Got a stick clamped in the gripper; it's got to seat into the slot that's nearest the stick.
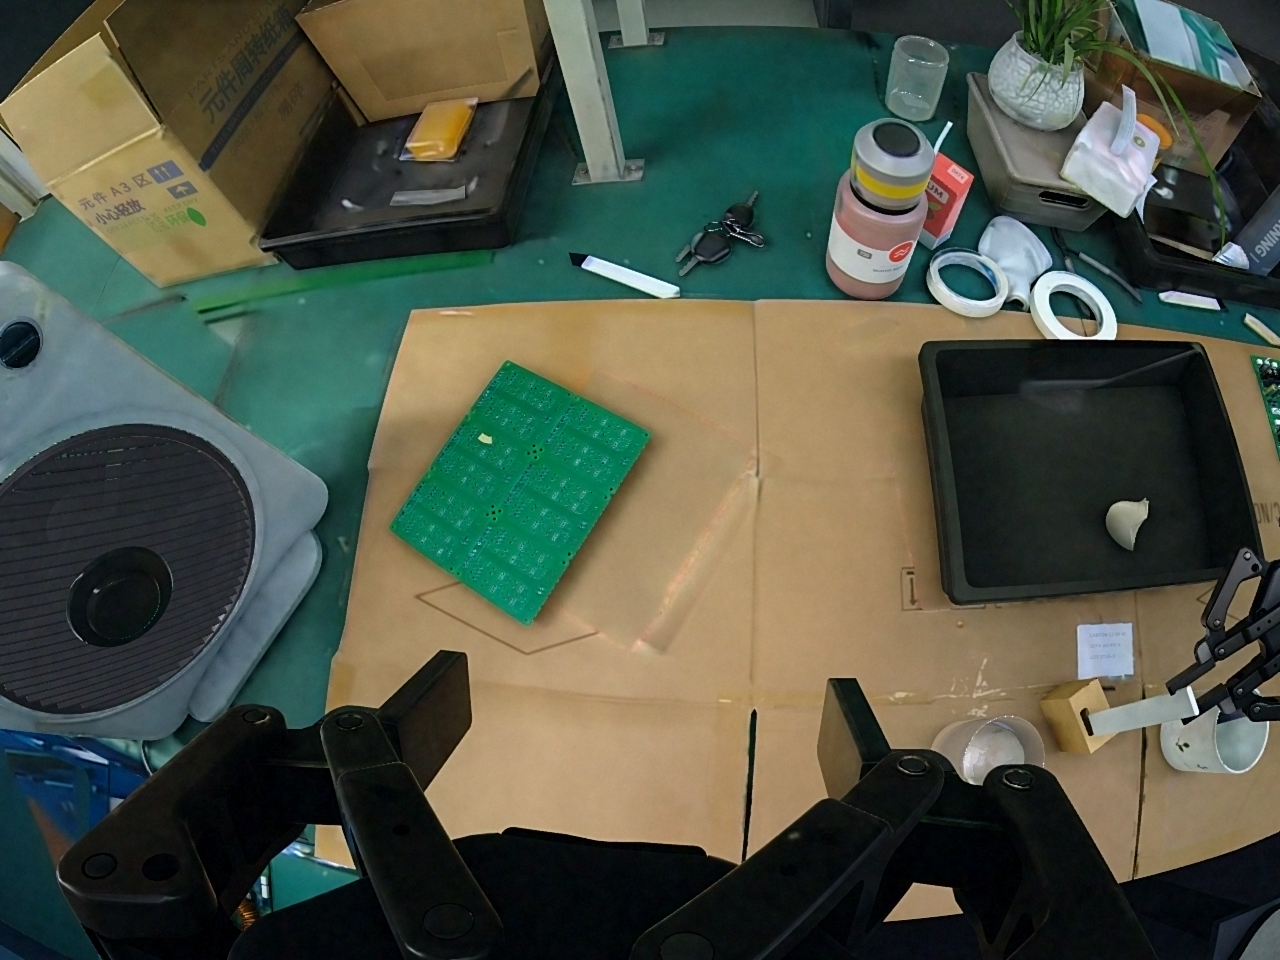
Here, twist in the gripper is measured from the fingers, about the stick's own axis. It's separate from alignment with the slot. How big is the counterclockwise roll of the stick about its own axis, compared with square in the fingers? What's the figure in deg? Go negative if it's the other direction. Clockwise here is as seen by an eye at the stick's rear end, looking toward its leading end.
-10
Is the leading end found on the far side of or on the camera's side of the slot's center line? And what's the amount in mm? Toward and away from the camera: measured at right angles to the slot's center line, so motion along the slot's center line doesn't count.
Far side, 2.8 mm
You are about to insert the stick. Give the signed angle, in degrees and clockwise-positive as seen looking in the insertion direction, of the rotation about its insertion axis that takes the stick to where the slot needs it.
-11°
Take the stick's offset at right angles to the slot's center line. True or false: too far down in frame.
True
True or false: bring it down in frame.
False
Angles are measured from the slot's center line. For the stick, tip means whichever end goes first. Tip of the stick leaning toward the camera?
No
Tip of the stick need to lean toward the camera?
Yes
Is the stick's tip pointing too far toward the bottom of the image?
Yes
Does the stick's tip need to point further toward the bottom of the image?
No
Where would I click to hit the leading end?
[1092, 725]
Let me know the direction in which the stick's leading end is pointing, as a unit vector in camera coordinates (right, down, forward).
[0.19, 0.44, 0.88]
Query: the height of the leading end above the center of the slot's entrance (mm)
4.1 mm
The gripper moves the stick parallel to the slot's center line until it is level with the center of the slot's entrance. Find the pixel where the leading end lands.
[1090, 725]
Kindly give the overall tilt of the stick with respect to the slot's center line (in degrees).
8°
